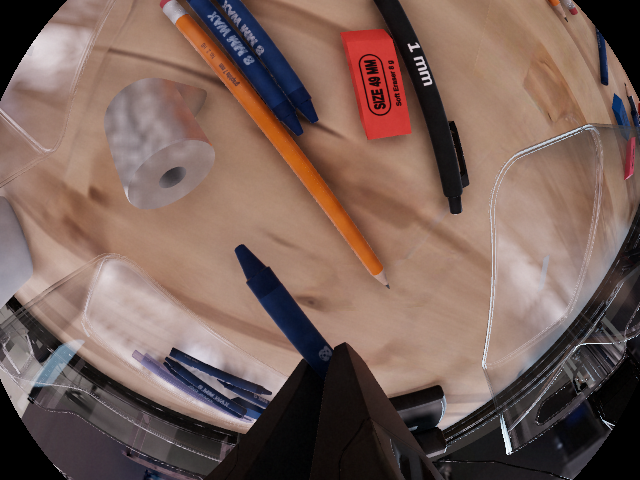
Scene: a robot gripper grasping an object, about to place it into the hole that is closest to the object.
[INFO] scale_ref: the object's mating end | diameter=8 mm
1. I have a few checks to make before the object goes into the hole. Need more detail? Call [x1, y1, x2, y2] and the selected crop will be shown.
[90, 110, 320, 340]
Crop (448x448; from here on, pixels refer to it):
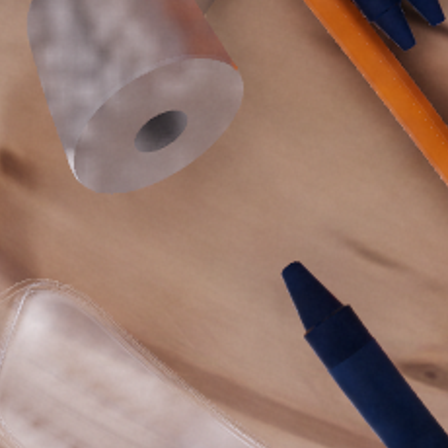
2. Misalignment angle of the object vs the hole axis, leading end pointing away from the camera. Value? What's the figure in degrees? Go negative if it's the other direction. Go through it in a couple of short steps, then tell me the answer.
If it were straight, the object would be seen about 80° from end-on
It's seen about 81° from end-on
Its tail end leans 81 - 80 = 1° further from the camera, so its leading end points nearer to the camera
Final answer: -1
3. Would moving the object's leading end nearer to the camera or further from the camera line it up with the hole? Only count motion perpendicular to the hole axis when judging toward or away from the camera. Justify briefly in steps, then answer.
Leading end at (288, 266), hole at (161, 131)
Gap along the axis ≈ 26.7 mm
Pushed straight in, it lands at (199, 124)
Its miss has a component of 14.6 px further from the camera
Scale that way ≈ 3.32 px/mm
Offset = 14.6 / 3.32 = 4.4 mm
Final answer: nearer
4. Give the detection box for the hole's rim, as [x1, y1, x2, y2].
[134, 110, 187, 152]
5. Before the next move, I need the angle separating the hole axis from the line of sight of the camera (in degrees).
58°
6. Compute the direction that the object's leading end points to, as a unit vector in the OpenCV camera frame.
[-0.58, -0.82, -0.02]
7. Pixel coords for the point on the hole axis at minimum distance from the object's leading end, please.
(251, 284)
